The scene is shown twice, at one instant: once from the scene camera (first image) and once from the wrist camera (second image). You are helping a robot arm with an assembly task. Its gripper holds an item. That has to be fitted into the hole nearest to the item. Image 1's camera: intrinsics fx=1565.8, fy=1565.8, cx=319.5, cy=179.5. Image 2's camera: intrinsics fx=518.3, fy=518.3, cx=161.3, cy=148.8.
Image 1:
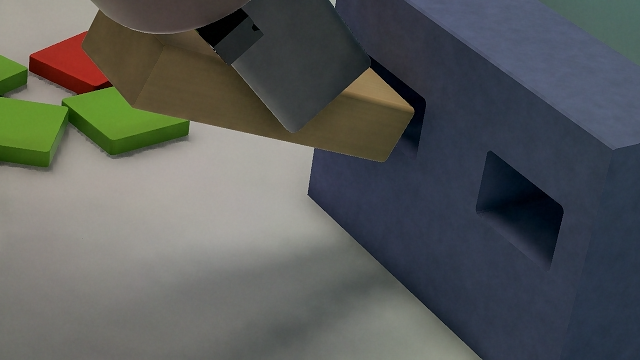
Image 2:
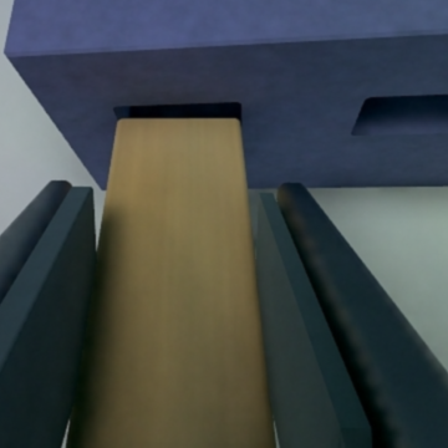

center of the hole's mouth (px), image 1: [389, 106]
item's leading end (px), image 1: [372, 109]
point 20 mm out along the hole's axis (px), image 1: [318, 119]
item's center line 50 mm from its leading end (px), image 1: [213, 69]
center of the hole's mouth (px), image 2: [180, 123]
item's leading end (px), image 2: [178, 143]
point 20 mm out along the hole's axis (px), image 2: [177, 213]
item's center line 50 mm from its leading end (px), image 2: [173, 385]
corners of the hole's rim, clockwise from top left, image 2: [111, 106], [242, 101], [242, 138], [127, 141]
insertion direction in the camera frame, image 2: [0.04, -0.91, 0.42]
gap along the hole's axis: 4.7 mm
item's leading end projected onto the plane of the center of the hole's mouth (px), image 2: [179, 123]
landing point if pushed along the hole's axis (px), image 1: [388, 106]

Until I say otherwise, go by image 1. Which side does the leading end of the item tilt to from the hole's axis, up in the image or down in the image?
down

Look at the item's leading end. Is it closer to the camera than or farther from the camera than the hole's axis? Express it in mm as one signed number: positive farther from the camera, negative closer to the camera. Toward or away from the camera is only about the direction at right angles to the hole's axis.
0.2

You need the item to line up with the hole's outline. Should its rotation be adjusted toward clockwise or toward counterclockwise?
It should be adjusted toward counterclockwise.

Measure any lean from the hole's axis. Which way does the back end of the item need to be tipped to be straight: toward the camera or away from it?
The back end needs to be tipped away from the camera.

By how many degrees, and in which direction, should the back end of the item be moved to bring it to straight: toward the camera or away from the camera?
15°, away from the camera
